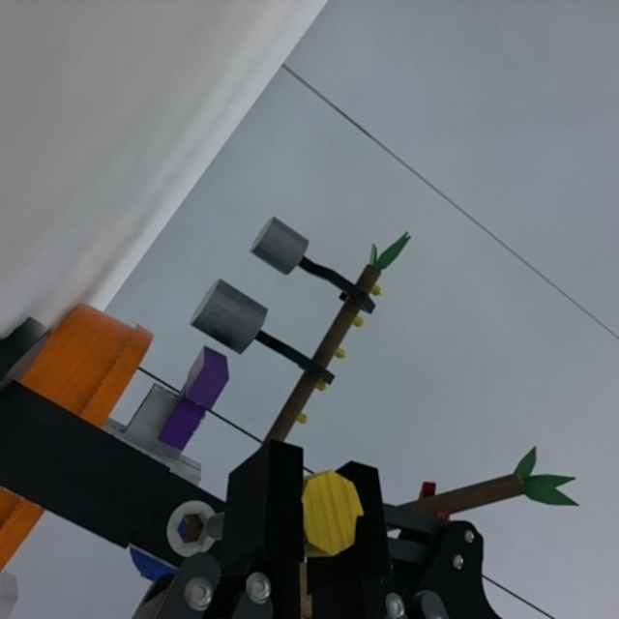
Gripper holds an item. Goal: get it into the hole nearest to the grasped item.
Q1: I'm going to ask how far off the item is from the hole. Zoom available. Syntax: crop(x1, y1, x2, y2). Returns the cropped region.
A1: crop(150, 460, 260, 570)
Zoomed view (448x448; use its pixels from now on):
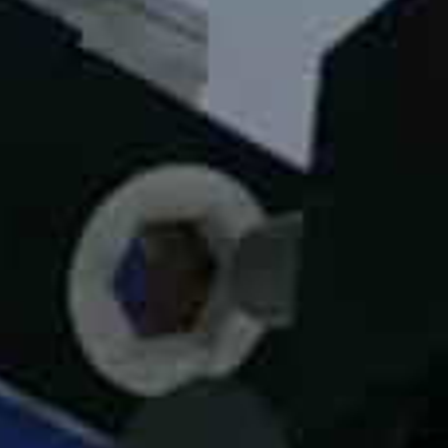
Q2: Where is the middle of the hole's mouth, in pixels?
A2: (175, 279)
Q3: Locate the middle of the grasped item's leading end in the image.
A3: (247, 275)
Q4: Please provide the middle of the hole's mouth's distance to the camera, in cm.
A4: 16.0 cm
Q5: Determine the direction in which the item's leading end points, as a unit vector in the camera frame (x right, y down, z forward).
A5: [-0.54, 0.36, 0.76]
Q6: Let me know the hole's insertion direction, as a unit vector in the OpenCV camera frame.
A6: [-0.49, 0.29, 0.82]
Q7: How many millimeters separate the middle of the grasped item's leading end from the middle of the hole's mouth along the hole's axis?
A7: 5 mm
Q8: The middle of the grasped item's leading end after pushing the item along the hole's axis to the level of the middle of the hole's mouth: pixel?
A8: (222, 271)
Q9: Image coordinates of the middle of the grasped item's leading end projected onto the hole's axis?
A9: (199, 282)
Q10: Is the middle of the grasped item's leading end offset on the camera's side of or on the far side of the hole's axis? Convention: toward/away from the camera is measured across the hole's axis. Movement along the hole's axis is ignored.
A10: Far side
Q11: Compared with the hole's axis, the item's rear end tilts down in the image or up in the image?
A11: Up
